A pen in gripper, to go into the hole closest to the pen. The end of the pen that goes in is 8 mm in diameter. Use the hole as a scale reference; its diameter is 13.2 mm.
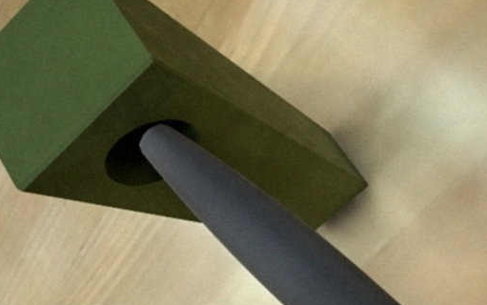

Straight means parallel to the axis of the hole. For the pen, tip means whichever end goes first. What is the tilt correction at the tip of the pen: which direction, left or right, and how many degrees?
Right, 16°
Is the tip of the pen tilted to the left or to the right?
The tip is tilted to the left.
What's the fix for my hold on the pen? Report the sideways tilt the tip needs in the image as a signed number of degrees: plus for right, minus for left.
16°
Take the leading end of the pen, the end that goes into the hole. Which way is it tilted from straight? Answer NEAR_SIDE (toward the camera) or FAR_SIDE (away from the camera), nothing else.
NEAR_SIDE
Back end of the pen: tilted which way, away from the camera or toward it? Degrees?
Away from the camera, 13°
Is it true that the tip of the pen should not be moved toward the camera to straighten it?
Yes
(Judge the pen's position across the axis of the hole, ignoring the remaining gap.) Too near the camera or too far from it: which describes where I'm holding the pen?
Too near the camera.
